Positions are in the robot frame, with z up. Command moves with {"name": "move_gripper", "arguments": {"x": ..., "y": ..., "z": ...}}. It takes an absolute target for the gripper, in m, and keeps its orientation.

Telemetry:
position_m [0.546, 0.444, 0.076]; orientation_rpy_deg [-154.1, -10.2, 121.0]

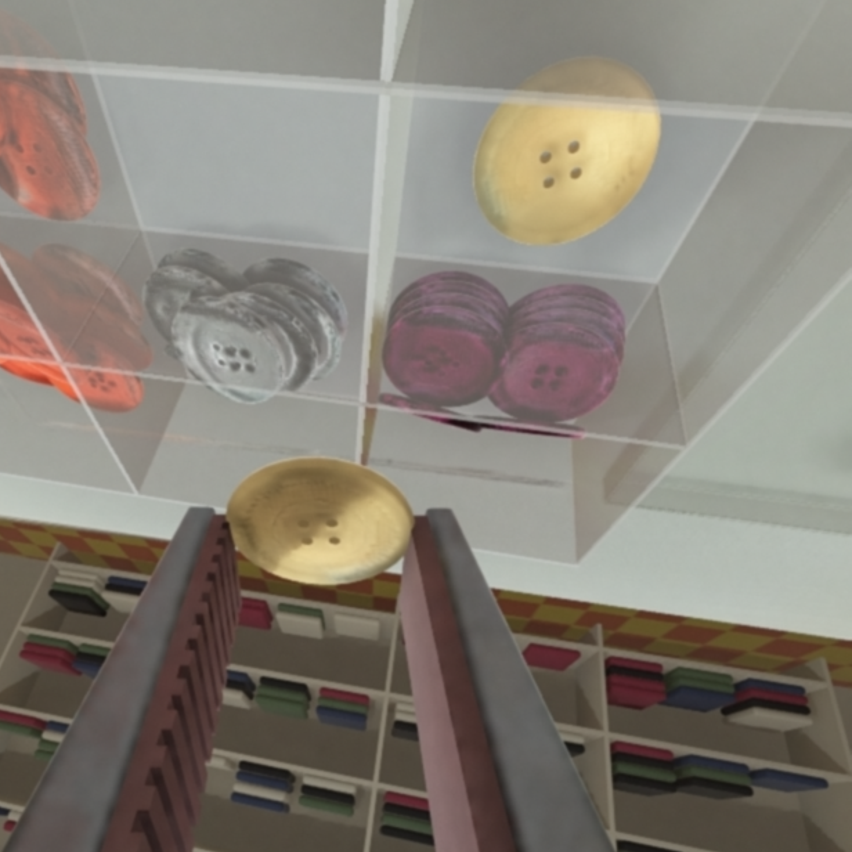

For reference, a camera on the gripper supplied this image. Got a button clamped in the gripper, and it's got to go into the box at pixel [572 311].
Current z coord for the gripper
0.076
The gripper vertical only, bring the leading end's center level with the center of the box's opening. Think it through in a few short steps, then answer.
Now at [0.546, 0.444, 0.076]
Move by [0.000, 0.000, -0.025]
x: 0.546 + 0.000 = 0.546
y: 0.444 + 0.000 = 0.444
z: 0.076 - 0.025 = 0.051
Answer: {"name": "move_gripper", "arguments": {"x": 0.546, "y": 0.444, "z": 0.051}}
